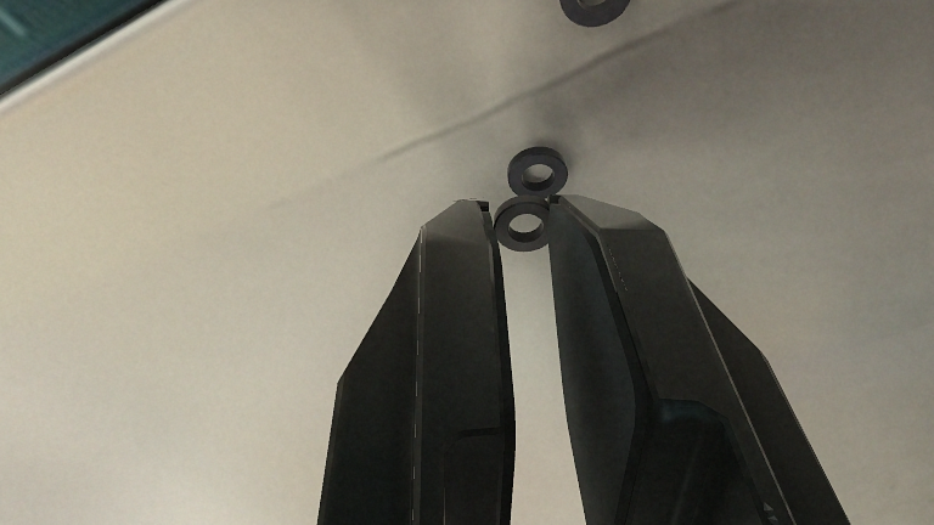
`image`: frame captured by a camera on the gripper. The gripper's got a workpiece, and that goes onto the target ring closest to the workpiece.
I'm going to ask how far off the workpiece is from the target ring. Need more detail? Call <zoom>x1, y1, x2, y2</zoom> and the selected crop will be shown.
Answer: <zoom>410, 120, 600, 310</zoom>
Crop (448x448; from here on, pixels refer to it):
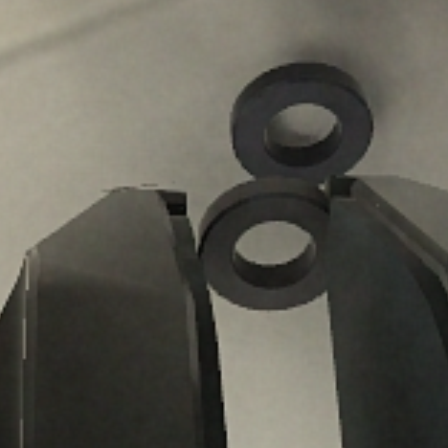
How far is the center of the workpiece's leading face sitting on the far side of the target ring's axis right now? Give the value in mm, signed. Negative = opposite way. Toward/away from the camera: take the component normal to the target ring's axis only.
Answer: 0
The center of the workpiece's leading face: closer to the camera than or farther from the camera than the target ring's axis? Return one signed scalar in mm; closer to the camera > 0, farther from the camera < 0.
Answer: 0
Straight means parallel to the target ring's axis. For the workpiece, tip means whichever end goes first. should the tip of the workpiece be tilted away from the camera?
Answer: no
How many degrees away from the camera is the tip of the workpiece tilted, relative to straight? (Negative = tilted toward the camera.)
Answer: 4°
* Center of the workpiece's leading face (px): (271, 234)
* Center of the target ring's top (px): (302, 136)
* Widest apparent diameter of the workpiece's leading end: 151 px
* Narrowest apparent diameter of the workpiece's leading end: 118 px
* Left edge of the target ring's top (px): (231, 148)
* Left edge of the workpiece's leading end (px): (197, 246)
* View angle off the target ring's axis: 39°
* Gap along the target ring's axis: 9 mm
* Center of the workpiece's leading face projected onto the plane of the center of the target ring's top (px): (258, 144)
